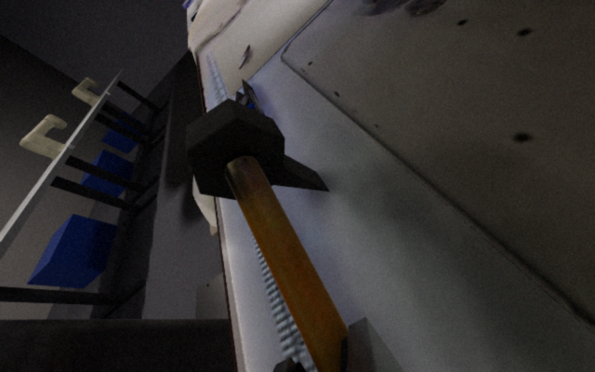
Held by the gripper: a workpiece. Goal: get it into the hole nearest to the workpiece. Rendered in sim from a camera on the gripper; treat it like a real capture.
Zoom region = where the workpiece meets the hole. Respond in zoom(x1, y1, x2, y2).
zoom(170, 130, 330, 290)
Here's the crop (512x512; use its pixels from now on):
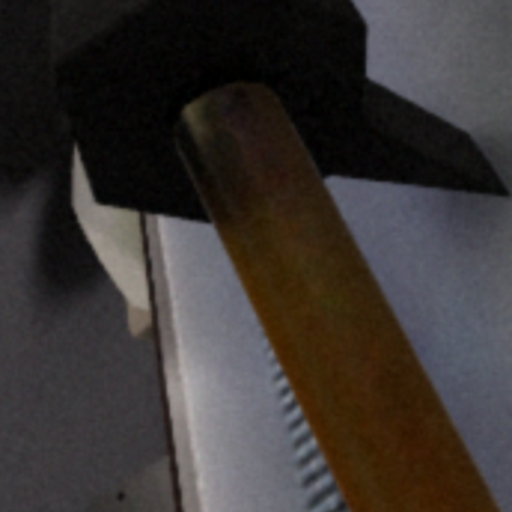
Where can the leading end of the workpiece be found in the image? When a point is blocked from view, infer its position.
[223, 111]
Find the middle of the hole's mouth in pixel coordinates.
[230, 118]
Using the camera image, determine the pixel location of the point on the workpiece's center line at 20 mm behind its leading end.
[303, 269]
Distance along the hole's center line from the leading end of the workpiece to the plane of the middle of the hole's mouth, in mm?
4.1 mm
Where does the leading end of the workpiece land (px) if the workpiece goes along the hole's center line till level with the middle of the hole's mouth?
[216, 89]
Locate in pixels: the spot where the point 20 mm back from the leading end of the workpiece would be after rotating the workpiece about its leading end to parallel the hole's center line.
[262, 247]
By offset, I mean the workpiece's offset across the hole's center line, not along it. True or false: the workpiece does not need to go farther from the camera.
False
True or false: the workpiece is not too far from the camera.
True
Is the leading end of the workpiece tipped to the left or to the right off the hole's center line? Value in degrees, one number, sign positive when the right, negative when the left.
-9
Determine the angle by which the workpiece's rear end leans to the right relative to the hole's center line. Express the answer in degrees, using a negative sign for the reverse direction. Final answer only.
9
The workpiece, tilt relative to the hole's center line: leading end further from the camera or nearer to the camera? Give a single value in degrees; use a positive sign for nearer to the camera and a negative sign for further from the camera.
17
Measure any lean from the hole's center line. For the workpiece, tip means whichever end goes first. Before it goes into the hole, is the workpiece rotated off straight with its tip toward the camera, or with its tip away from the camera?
It's rotated with its tip toward the camera.
